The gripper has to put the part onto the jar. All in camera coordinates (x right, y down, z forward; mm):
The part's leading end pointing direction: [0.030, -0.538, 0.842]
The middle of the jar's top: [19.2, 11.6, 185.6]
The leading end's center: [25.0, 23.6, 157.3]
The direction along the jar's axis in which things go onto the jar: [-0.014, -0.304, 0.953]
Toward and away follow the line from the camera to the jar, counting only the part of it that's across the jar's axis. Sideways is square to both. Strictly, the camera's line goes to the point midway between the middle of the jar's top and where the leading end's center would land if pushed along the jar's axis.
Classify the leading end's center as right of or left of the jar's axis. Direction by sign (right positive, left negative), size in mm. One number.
4
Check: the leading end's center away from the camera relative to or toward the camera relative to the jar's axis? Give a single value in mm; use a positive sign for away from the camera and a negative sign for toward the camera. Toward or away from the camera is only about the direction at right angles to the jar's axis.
4
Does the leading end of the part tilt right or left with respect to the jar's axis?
right
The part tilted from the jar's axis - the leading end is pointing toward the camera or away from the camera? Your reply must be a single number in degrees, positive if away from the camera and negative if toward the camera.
-13
